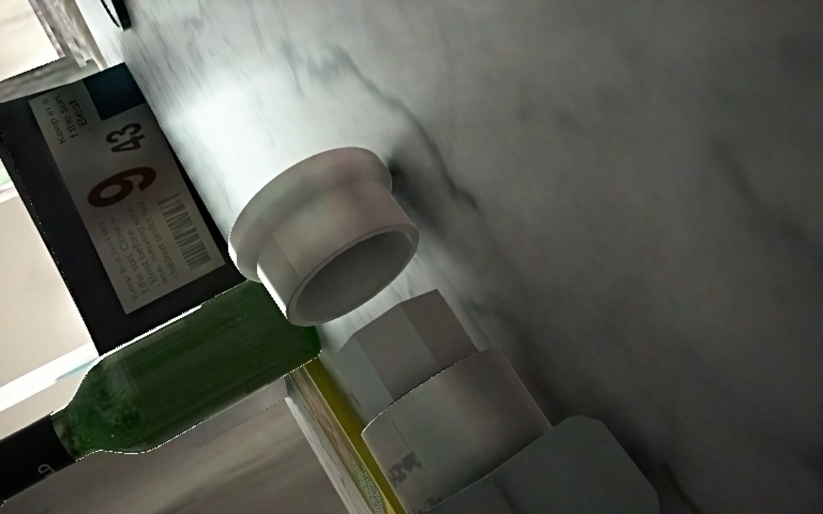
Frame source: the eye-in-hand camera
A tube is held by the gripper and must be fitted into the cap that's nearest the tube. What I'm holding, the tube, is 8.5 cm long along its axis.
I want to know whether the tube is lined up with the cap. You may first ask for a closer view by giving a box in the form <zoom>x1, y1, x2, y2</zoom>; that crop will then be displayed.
<zoom>190, 180, 520, 510</zoom>
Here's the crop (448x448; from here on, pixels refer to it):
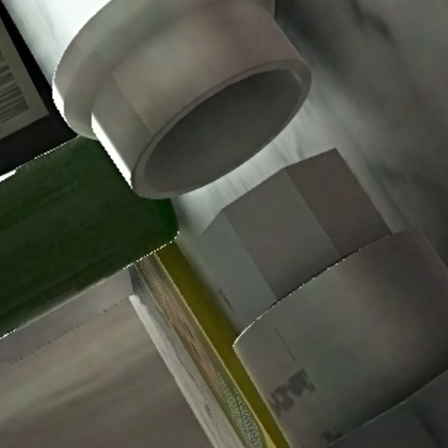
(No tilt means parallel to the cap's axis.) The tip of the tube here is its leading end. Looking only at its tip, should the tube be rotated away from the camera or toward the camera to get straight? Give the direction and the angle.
Away from the camera, 4°
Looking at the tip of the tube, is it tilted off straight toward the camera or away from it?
Toward
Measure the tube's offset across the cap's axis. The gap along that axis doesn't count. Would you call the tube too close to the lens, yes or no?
No
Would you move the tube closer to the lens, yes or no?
Yes
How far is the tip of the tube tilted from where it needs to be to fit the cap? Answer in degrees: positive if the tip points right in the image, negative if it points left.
+3°
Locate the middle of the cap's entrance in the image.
(225,132)
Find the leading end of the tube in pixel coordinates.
(272,199)
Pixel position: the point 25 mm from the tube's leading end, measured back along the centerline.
(374,362)
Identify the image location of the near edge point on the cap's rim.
(202,101)
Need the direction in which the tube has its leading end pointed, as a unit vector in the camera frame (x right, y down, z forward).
[-0.53, -0.80, 0.30]
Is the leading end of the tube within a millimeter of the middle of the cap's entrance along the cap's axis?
no
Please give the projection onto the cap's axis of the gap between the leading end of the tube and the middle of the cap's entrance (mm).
10.6 mm
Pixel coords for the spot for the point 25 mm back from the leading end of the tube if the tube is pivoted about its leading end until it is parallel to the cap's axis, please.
(382,355)
